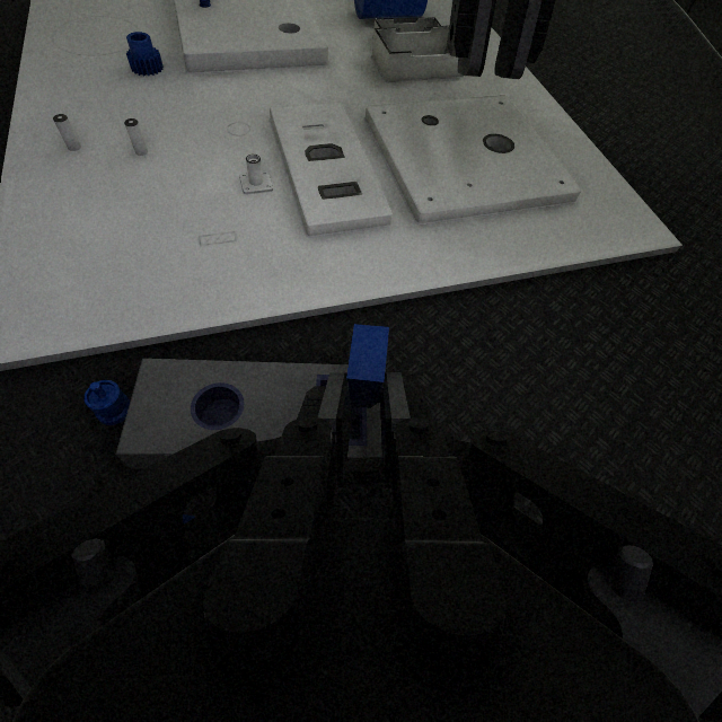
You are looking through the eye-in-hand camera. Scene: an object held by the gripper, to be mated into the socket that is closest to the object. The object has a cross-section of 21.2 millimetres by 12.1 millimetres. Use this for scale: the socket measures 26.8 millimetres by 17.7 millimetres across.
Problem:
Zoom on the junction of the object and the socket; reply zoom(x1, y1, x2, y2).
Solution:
zoom(280, 320, 430, 470)
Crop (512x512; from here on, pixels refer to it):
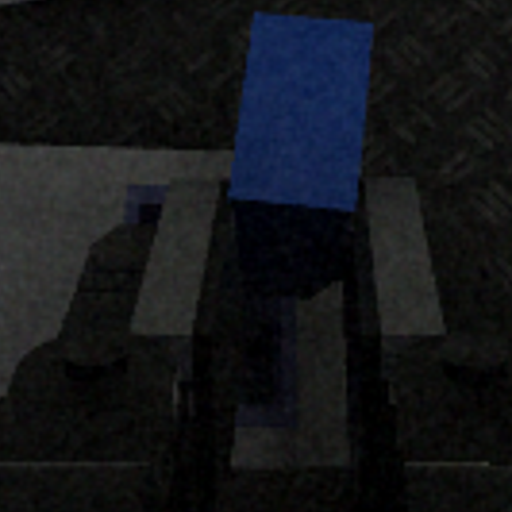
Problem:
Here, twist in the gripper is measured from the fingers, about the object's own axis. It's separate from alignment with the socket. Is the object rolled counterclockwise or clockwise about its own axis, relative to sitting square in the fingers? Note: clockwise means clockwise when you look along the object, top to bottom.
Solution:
clockwise
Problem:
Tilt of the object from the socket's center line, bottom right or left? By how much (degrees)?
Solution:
right, 5°
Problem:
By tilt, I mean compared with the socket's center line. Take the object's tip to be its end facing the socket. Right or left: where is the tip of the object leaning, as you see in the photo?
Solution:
right
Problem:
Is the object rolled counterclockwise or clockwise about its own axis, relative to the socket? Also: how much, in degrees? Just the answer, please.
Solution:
clockwise, 7°
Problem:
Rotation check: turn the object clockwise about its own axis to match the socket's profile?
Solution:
no
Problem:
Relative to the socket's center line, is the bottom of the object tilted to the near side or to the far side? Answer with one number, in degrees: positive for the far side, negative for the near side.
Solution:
4
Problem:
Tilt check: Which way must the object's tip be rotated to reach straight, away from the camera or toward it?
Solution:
The tip must be rotated 4° toward the camera.
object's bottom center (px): (301, 229)
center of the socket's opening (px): (208, 301)
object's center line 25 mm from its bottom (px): (302, 119)
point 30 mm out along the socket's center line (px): (222, 178)
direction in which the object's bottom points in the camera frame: [0.01, 0.48, 0.88]
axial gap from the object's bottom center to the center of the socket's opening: 20.0 mm
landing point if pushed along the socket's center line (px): (285, 306)
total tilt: 6°
